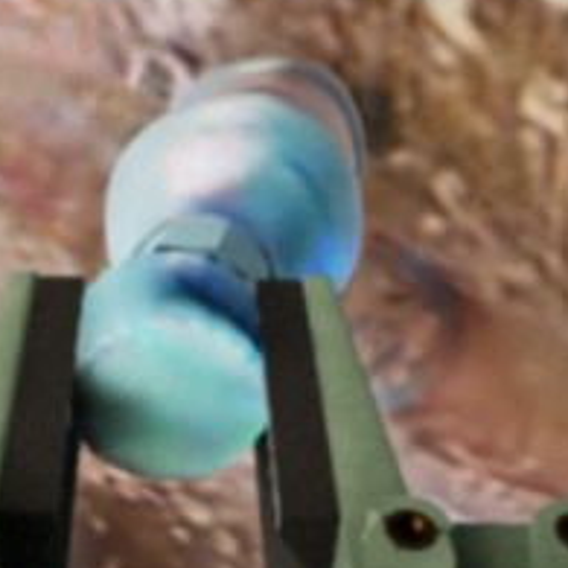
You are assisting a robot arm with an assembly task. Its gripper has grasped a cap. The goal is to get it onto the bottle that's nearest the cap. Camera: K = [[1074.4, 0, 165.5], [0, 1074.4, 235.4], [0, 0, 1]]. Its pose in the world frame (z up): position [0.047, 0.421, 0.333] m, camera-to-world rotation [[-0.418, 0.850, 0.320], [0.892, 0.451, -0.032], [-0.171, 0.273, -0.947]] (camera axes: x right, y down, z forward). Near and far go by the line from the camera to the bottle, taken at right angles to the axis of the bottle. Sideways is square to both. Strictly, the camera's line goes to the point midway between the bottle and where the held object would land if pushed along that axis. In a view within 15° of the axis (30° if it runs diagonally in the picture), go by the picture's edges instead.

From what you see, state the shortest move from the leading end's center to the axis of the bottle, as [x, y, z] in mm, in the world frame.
[-0.7, 1.8, 0.0]
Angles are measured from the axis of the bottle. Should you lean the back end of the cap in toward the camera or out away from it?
toward
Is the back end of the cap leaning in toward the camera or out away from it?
away
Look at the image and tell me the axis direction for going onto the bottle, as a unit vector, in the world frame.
[0.00, 0.00, -1.00]
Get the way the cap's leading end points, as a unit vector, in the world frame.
[-0.16, -0.25, -0.96]
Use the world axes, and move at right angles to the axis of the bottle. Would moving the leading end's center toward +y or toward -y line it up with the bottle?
+y
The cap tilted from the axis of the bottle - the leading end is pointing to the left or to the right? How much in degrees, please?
14° left
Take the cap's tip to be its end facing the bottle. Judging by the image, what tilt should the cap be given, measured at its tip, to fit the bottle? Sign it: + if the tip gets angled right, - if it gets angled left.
14°
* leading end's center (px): [169, 330]
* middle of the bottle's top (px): [188, 316]
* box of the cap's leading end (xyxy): [72, 247, 266, 406]
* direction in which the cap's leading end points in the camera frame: [0.01, -0.51, 0.86]
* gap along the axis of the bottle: 7.6 mm
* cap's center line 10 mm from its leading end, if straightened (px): [158, 353]
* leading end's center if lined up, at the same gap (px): [181, 332]
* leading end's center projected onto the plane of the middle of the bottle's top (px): [177, 315]
